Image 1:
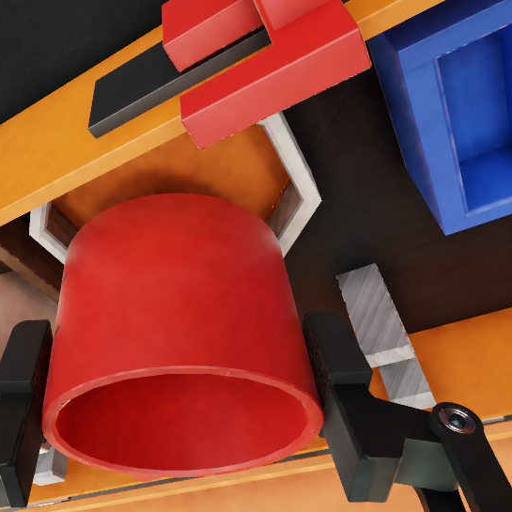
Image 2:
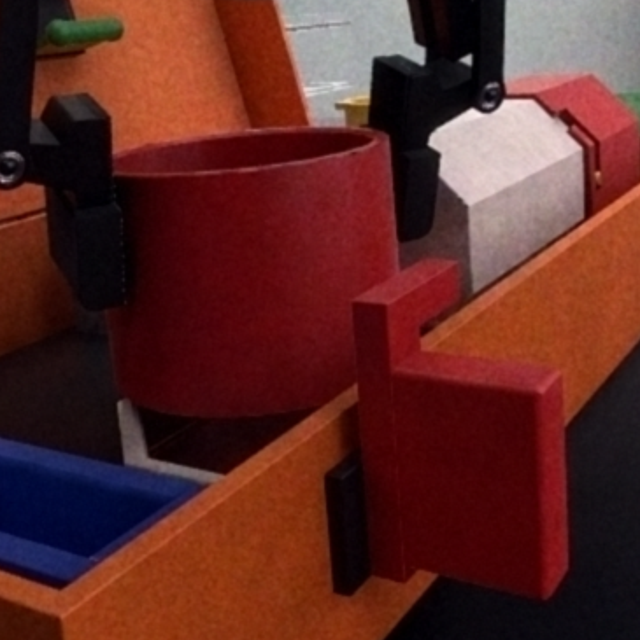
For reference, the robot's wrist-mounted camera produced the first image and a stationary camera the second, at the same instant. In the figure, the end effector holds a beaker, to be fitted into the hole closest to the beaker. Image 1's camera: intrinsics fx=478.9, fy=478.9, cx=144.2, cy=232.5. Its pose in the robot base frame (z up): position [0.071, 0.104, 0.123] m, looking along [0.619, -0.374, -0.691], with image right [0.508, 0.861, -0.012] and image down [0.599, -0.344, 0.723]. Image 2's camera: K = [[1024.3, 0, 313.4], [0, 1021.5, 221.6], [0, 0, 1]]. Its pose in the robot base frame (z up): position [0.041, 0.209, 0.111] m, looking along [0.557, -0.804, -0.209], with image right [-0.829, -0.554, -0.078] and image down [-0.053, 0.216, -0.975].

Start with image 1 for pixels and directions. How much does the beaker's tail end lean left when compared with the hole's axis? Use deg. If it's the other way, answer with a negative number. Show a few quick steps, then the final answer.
Leading end at [172, 271]
30 mm back along its center line: [177, 378]
If it were straight, that would be at [176, 378]
The difference has a component of 1.2 px right
At about 4.57 px/mm, that's 1.2 / 4.57 = 0.3 mm
Its tail end leans asin(0.3 / 30) = 1° that way, so its leading end points left
So: -1
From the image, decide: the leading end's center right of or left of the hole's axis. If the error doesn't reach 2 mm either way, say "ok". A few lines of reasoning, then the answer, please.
Leading end at [172, 271], hole at [169, 218]
Gap along the axis ≈ 3.0 mm
Pushed straight in, it lands at [172, 262]
Its miss has a component of 1.6 px right
Scale that way ≈ 3.94 px/mm
Offset = 1.6 / 3.94 = 0.4 mm
So: ok
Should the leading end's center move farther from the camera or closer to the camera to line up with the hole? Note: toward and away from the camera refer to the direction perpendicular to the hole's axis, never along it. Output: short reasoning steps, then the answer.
Image 1: leading end at [172, 271], hole at [169, 218]
Image 2: leading end at [260, 361], hole at [304, 400]
Let g be the gap along the axis, d the offset away from image 1's camera, and s the offset to the right in image 1
s ≈ 0.4 mm
In image 1 it looks 13.9 mm out along the axis: 0.7 g + 0.71 d = 13.9
In image 2 it looks 8.2 mm out along the axis: 0.93 g + 0.33 d - 0.17 s = 8.2
Solving: g = 3.0 mm, d = 16.6 mm
So: Closer
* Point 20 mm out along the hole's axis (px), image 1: [171, 284]
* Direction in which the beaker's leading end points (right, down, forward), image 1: [0.00, -0.73, 0.69]
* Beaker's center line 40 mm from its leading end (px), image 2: [239, 158]
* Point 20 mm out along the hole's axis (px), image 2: [295, 294]
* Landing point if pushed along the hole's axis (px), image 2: [262, 375]
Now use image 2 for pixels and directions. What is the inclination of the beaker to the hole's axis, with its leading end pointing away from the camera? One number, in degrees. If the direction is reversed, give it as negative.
0
